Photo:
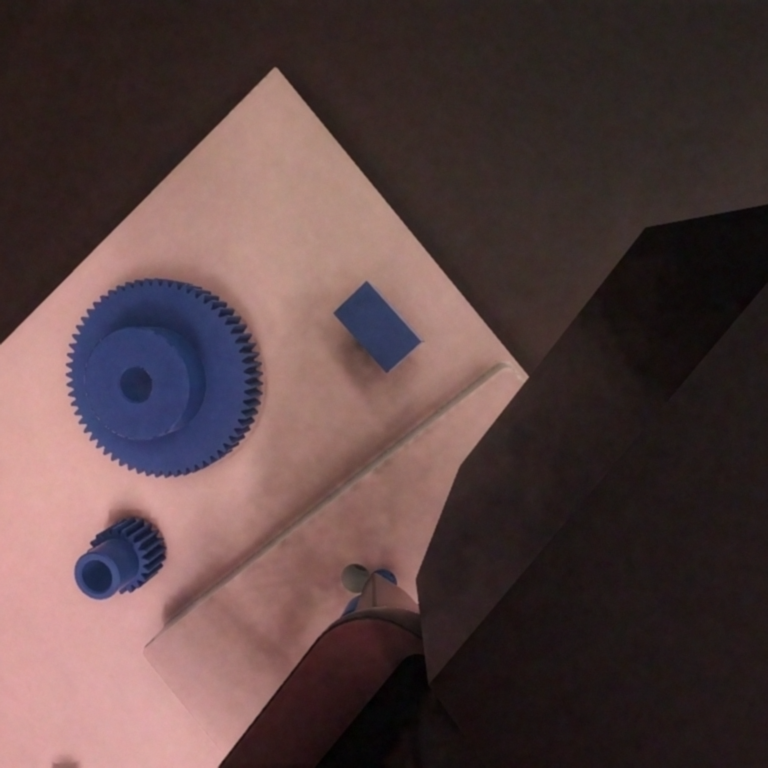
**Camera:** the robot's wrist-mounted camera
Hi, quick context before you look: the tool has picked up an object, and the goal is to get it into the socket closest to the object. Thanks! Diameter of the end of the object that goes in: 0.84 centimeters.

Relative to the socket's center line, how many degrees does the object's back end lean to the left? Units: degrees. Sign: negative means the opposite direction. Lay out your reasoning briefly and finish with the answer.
Leading end at x=383, y=582
10 mm back along its center line: x=376, y=598
If it were straight, that would be at x=377, y=600
The difference has a component of 1.7 px to the left
At about 3.68 px/mm, that's 1.7 / 3.68 = 0.5 mm
Its back end leans asin(0.5 / 10) = 3° that way, so its leading end points to the right
So: 3
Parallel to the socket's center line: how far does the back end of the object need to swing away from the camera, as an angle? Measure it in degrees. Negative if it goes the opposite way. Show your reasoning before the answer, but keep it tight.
If it were straight, the object would be seen about 29° from end-on
It's seen about 27° from end-on
Its back end leans 29 - 27 = 2° nearer to the camera, so its leading end points further from the camera
So: 2
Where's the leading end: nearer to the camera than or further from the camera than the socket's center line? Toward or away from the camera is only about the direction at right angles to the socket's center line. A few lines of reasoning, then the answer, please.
Leading end at x=383, y=582, socket at x=355, y=578
Gap along the axis ≈ 1.7 mm
Pushed straight in, it lands at x=383, y=579
Its miss has a component of 9.5 px nearer to the camera
Scale that way ≈ 3.13 px/mm
Offset = 9.5 / 3.13 = 3.0 mm
So: nearer
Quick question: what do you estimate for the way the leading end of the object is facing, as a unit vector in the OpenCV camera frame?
[0.17, -0.06, 0.98]
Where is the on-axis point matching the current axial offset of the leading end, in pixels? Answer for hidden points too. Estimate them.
x=354, y=581
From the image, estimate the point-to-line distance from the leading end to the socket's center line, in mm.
8.6 mm
